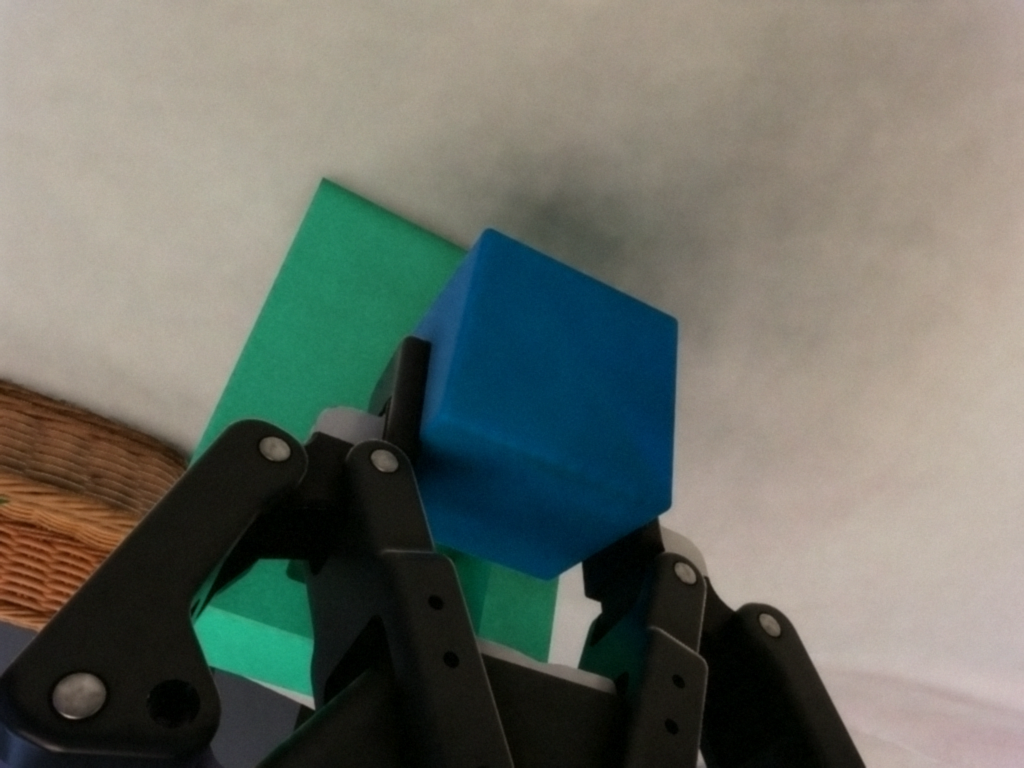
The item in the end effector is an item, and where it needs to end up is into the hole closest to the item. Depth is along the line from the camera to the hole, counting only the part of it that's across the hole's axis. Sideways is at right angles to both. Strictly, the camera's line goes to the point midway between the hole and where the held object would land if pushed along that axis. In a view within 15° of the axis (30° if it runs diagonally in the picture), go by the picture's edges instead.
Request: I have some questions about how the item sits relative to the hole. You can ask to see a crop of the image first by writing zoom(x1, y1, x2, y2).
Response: zoom(180, 240, 670, 730)
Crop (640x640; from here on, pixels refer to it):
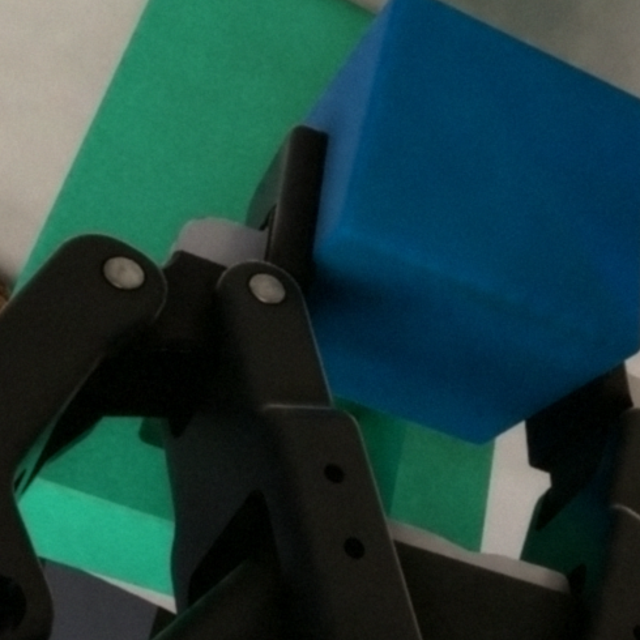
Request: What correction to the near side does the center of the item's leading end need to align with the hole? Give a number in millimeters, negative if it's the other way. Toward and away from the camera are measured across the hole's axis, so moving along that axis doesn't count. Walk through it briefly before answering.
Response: Leading end at (383, 286), hole at (298, 364)
Gap along the axis ≈ 32.3 mm
Pushed straight in, it lands at (316, 348)
Its miss has a component of 24.3 px to the far side
Scale that way ≈ 4.18 px/mm
Offset = 24.3 / 4.18 = 5.8 mm
Answer: 5.8
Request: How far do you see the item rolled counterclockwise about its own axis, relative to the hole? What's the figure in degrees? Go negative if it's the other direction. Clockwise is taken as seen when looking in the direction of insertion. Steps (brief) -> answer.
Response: Across its leading end, its midline runs from (261, 238) to (496, 331)
Matched to the hole, that would run from (261, 236) to (496, 333)
So it's rolled about 1° counterclockwise
Answer: 1
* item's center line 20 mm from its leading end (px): (431, 240)
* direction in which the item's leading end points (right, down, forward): [-0.46, 0.47, 0.76]
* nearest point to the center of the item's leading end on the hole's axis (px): (363, 303)
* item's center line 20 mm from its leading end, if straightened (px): (433, 240)
